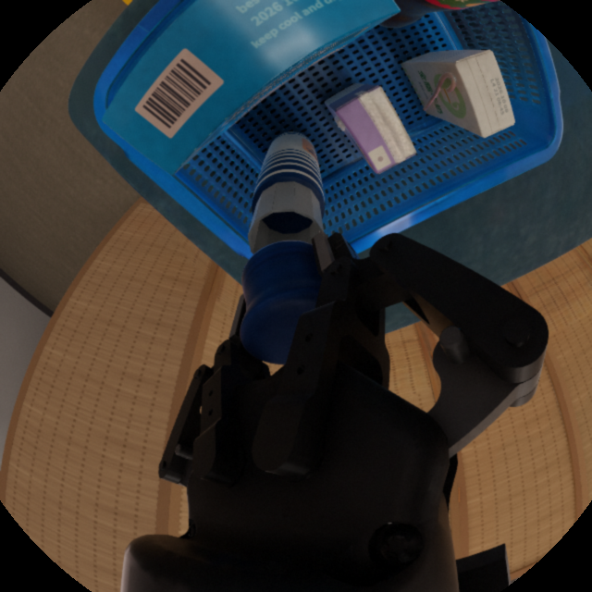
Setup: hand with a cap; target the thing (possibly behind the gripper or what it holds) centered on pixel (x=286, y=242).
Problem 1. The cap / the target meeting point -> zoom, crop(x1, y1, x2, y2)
crop(170, 210, 340, 380)
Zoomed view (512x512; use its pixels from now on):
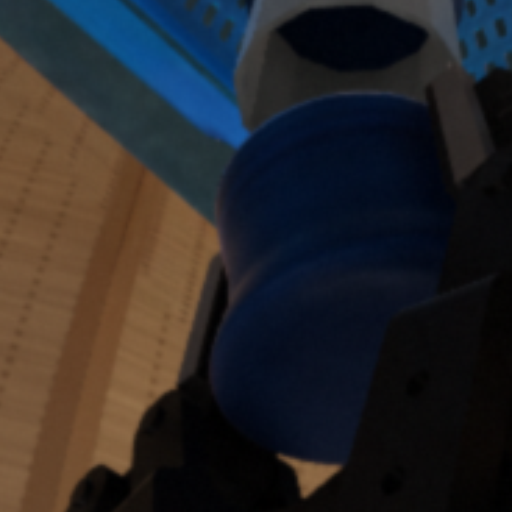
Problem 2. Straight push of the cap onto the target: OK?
Not yet. Swing the cap's rear end 10 degrees left and 5 degrees to the far side, pivoting on its leading end. Move the cap 1.4 mm left and 13.0 mm to the near side. Then push it straight on.
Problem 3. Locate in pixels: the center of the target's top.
[348, 97]
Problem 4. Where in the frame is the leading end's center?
[351, 206]
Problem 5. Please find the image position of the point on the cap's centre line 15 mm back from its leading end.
[365, 267]
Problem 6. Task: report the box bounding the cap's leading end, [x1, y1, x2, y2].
[216, 91, 481, 298]
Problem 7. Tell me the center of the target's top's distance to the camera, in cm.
13.1 cm
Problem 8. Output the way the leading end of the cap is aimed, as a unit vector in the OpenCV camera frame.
[-0.17, -0.70, 0.70]
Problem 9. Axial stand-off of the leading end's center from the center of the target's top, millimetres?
13.9 mm
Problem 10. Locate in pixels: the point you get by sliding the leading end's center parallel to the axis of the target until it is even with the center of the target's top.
[353, 153]
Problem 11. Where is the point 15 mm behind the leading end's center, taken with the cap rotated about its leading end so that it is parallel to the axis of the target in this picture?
[348, 273]
